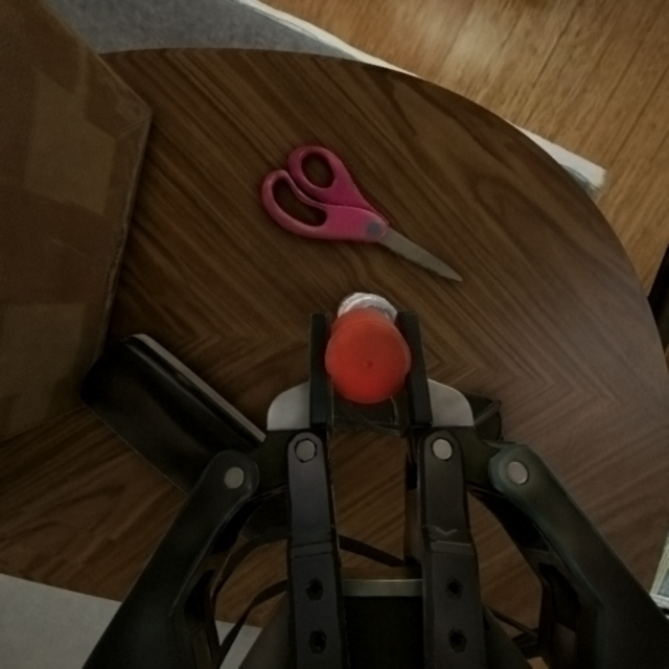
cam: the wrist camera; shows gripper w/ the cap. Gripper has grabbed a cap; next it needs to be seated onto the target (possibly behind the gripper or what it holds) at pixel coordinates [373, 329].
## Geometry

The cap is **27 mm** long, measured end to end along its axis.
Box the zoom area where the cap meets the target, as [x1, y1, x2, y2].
[320, 260, 460, 400]
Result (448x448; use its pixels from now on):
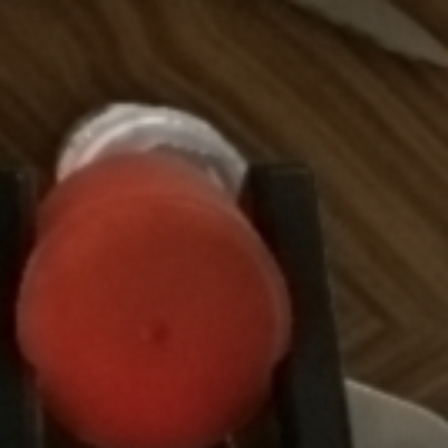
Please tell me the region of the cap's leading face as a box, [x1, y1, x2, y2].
[23, 151, 250, 371]
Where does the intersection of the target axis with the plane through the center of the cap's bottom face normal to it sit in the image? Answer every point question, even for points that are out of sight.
[173, 224]
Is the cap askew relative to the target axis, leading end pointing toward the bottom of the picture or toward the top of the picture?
Up
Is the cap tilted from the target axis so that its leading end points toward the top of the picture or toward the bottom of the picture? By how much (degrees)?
6 degrees up
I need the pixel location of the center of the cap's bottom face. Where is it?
[136, 263]
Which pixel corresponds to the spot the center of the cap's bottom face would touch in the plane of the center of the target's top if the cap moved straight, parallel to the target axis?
[134, 259]
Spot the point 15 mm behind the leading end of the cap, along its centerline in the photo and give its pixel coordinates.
[146, 299]
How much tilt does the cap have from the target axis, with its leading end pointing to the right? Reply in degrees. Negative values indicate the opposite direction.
0
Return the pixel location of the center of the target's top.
[170, 221]
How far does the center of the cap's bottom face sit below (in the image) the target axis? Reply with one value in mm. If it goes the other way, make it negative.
4.6
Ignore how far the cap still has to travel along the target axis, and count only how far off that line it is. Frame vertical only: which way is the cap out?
Toward the bottom
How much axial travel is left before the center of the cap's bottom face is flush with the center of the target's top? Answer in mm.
Unclear from nearly end-on: about 0 to 10 mm. A side view would settle it.
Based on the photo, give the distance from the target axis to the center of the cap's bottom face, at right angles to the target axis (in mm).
6.3
